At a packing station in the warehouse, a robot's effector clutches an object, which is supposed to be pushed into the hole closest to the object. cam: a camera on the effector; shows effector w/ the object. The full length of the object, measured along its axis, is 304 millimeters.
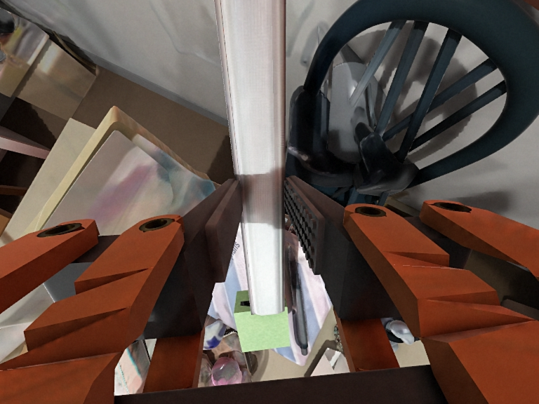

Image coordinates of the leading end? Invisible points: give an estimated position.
(268, 313)
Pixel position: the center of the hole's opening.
(260, 302)
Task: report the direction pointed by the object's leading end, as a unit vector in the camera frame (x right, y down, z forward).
[0.03, 0.92, 0.40]
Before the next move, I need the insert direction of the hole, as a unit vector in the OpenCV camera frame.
[0.09, 0.94, 0.34]
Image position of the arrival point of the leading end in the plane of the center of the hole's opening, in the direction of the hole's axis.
(268, 315)
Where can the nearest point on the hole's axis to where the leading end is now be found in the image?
(259, 300)
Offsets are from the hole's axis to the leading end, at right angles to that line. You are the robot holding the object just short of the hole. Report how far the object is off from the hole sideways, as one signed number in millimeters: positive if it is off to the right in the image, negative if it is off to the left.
+6.1 mm
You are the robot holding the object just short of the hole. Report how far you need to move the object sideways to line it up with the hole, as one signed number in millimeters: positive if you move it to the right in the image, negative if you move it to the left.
-6.1 mm
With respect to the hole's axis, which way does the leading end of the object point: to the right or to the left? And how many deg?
Left, 2.6 deg
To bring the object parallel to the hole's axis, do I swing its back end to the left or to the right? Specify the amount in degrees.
Left, 2.6 deg
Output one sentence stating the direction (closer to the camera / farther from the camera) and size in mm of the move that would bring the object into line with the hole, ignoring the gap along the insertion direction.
Move it 15.1 mm farther from the camera.
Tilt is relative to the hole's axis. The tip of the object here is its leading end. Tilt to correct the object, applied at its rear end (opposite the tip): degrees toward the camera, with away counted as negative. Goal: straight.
-3.6°
